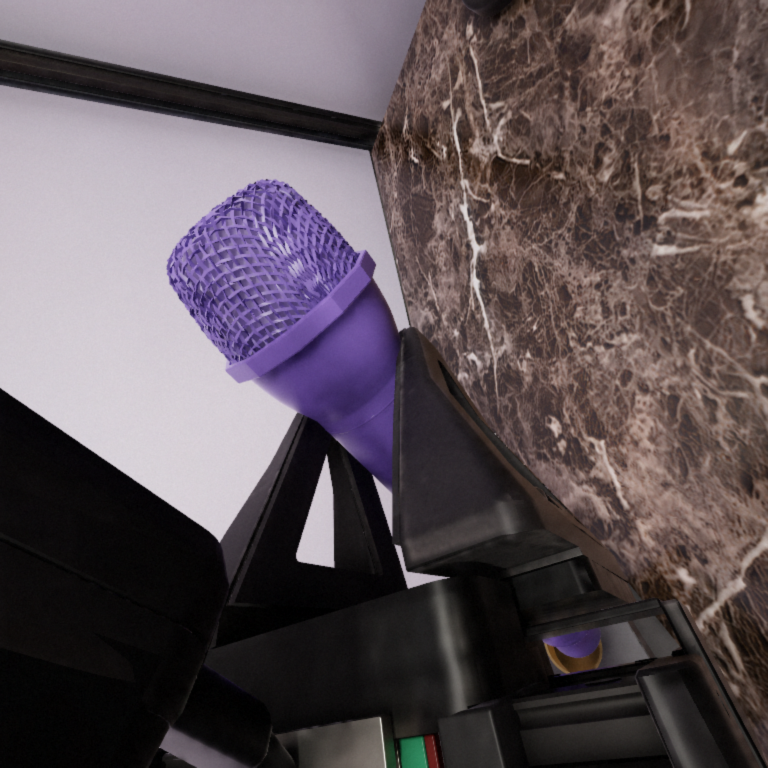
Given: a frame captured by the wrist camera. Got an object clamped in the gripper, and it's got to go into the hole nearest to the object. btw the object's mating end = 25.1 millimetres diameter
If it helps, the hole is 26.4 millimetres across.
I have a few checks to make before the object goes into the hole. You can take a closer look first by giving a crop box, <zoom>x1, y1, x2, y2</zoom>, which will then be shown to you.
<zoom>530, 570, 670, 710</zoom>
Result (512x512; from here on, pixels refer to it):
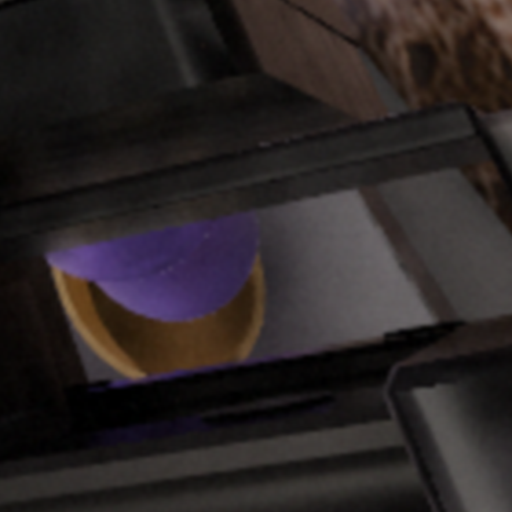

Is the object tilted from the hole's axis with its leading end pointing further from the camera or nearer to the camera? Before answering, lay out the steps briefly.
Leading end at (163, 221)
10 mm back along its center line: (134, 187)
If it were straight, that would be at (139, 207)
The difference has a component of 11.5 px further from the camera
At about 8.62 px/mm, that's 11.5 / 8.62 = 1.3 mm
Its tail end leans asin(1.3 / 10) = 7° that way, so its leading end points nearer to the camera
Answer: nearer

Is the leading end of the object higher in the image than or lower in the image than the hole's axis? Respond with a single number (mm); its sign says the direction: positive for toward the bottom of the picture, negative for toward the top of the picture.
-5.9

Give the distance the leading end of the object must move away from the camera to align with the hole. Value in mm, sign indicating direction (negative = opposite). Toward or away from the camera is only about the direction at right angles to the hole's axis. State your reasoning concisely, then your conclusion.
Leading end at (163, 221), hole at (153, 266)
Gap along the axis ≈ 16.0 mm
Pushed straight in, it lands at (199, 241)
Its miss has a component of 38.7 px nearer to the camera
Scale that way ≈ 8.2 px/mm
Offset = 38.7 / 8.2 = 4.7 mm
Answer: 4.7

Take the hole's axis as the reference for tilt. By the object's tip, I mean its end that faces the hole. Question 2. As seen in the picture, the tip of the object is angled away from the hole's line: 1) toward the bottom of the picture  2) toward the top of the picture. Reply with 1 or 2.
1

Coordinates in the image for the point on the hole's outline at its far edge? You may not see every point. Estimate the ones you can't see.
(63, 217)

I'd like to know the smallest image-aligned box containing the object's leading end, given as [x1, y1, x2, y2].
[73, 126, 262, 324]

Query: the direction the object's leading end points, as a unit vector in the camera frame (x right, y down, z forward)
[0.58, 0.70, 0.41]

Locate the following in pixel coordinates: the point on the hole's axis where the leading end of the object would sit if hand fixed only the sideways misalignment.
(116, 247)
